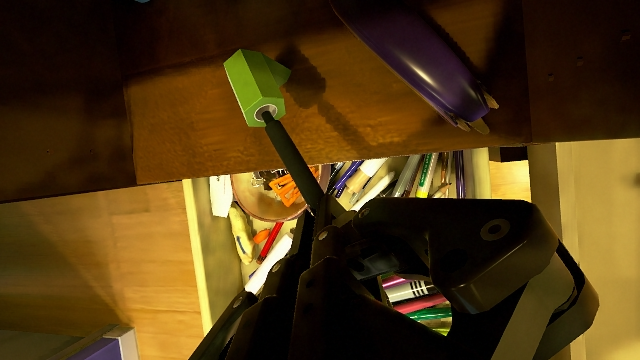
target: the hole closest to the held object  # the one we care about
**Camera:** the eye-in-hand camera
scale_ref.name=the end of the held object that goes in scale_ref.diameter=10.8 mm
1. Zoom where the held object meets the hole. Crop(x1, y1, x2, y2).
crop(220, 70, 320, 170)
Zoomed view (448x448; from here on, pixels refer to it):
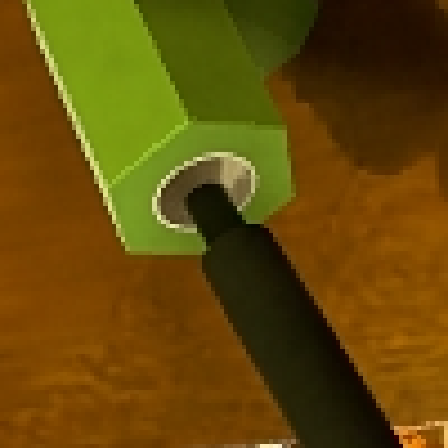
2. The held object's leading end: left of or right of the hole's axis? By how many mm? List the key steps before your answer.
Leading end at (204, 197), hole at (205, 193)
Gap along the axis ≈ 0.5 mm
Pushed straight in, it lands at (203, 194)
Its miss has a component of 2.9 px left
Scale that way ≈ 7.62 px/mm
Offset = 2.9 / 7.62 = 0.4 mm
Answer: Left, 0.4 mm
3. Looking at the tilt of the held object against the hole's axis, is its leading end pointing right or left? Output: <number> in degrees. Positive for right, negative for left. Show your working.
Leading end at (204, 197)
30 mm back along its center line: (305, 368)
If it were straight, that would be at (286, 377)
The difference has a component of 21.0 px right
At about 8.13 px/mm, that's 21.0 / 8.13 = 2.6 mm
Its back end leans asin(2.6 / 30) = 5° that way, so its leading end points left
Answer: -5
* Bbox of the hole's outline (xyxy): [158, 157, 252, 226]
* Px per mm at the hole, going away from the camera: 4.9
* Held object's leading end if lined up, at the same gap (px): (207, 196)
